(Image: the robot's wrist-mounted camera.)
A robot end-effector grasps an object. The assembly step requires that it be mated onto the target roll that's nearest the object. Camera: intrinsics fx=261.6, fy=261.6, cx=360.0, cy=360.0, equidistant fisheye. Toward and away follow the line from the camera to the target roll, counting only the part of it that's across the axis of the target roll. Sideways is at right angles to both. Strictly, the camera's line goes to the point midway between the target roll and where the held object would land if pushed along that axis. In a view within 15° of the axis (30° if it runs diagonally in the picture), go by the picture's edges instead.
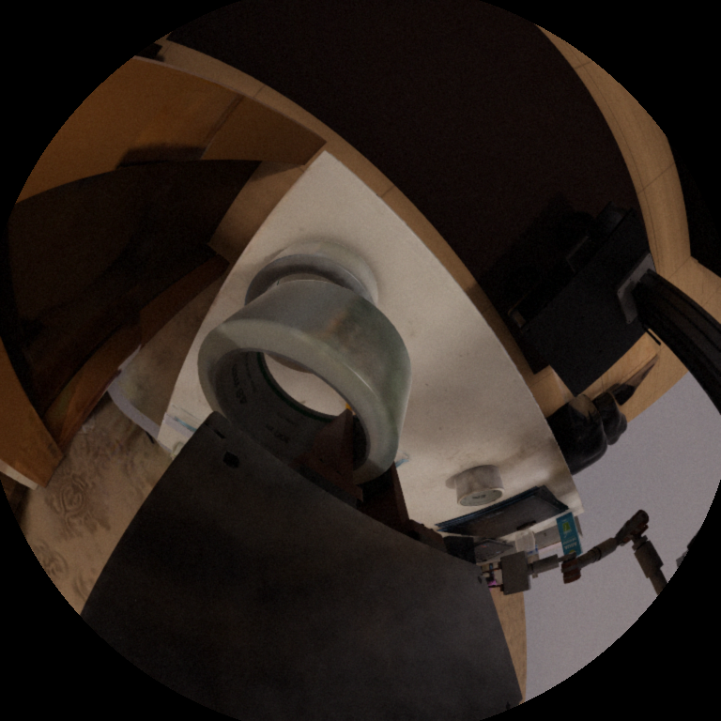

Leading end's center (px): [320, 367]
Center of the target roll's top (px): [307, 322]
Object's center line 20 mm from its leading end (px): [306, 389]
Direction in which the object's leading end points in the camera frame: [0.27, -0.56, 0.78]
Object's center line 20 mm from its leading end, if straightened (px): [313, 391]
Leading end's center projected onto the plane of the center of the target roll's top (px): [332, 324]
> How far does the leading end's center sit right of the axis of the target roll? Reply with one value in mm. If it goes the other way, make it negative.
19
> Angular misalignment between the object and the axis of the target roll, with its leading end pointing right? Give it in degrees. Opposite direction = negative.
12
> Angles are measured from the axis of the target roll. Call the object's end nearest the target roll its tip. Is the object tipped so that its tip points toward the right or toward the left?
Its tip points toward the right.
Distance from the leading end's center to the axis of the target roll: 20 mm
